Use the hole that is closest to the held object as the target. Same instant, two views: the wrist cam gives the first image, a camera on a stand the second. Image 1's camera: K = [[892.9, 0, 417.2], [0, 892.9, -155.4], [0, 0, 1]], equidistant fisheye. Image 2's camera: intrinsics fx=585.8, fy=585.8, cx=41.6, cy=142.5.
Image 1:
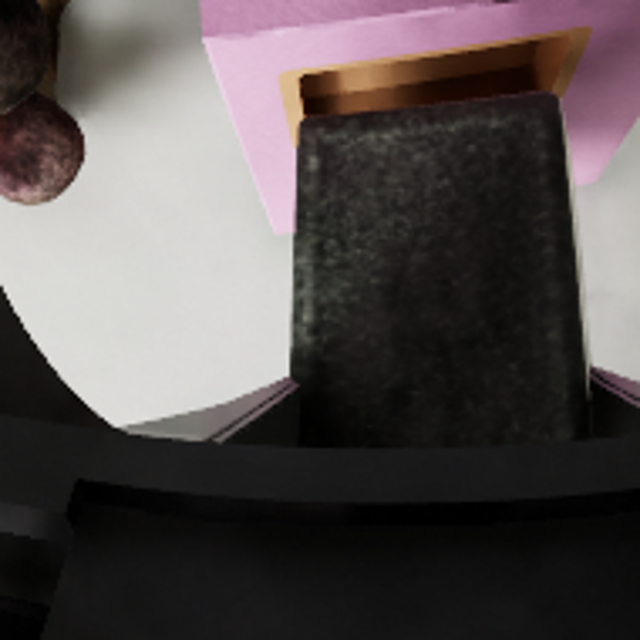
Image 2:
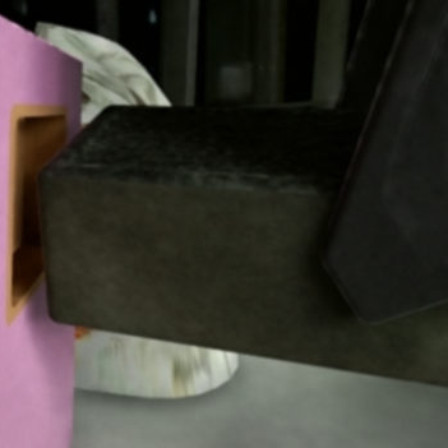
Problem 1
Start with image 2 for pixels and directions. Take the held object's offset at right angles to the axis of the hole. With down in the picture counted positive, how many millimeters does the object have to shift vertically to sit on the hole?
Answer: -0.7 mm
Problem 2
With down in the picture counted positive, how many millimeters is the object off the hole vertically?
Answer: 0.7 mm
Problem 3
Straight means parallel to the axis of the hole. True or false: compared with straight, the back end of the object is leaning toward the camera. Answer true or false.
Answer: true
